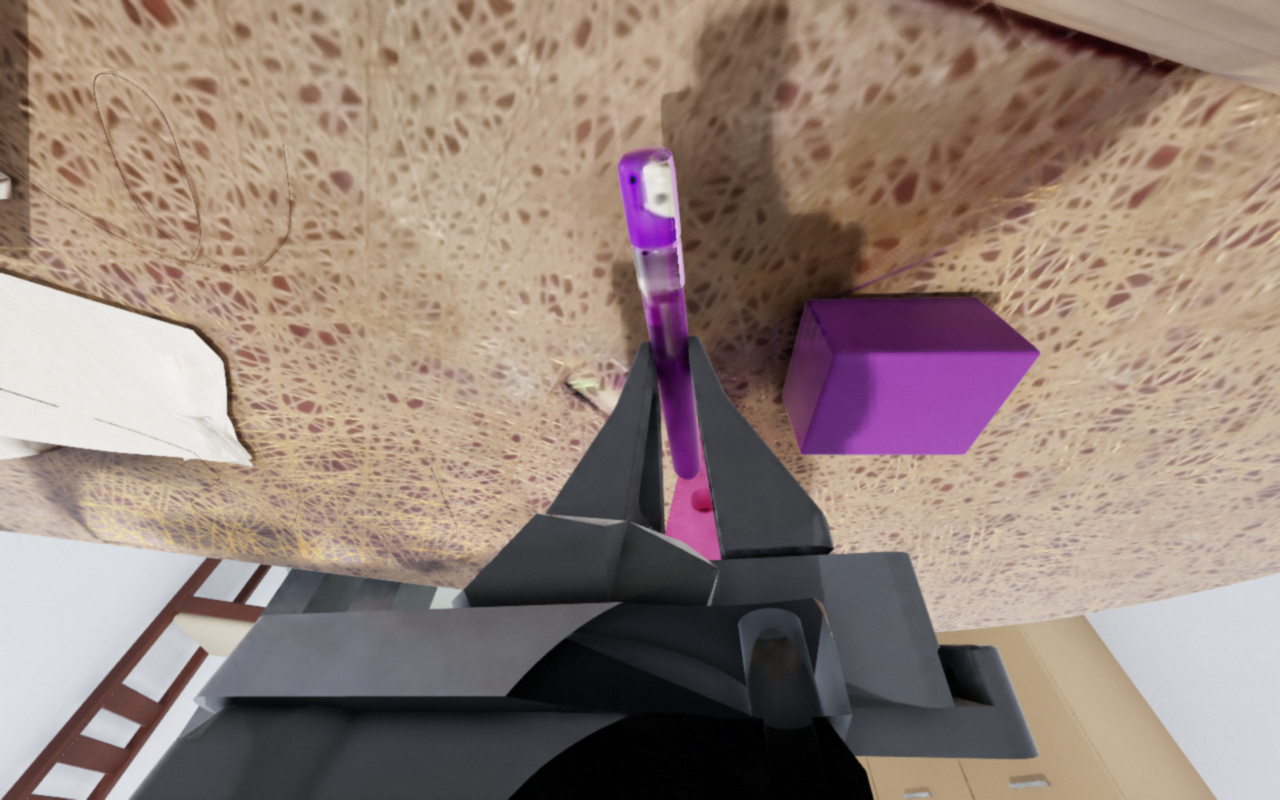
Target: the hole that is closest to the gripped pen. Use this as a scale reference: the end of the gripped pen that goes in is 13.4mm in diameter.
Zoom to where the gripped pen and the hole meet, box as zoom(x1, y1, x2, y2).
zoom(590, 390, 780, 580)
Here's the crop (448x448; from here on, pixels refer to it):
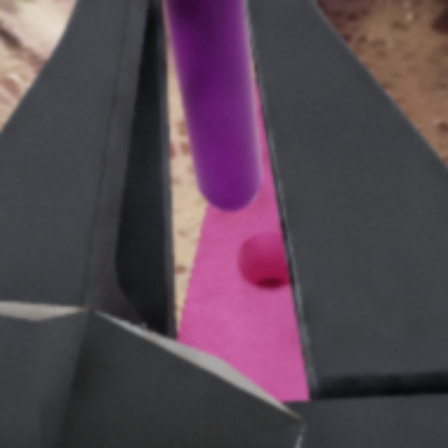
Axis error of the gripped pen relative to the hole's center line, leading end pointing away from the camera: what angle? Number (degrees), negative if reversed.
3.2
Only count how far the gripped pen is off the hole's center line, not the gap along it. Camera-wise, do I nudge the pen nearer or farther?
farther
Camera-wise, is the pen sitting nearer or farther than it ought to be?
nearer
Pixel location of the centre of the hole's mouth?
(269, 259)
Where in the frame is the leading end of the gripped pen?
(230, 188)
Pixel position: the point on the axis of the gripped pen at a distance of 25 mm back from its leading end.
(219, 109)
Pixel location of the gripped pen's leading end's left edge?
(200, 191)
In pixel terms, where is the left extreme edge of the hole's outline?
(236, 262)
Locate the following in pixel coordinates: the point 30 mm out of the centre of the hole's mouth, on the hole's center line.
(260, 174)
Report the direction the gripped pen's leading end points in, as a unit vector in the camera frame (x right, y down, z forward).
[0.16, 0.70, 0.70]
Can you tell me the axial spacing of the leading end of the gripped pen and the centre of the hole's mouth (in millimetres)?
31
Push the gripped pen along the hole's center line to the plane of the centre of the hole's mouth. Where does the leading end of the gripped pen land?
(242, 275)
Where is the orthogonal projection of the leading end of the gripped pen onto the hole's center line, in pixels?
(260, 171)
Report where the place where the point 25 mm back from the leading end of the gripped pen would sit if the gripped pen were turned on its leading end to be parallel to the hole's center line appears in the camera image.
(219, 103)
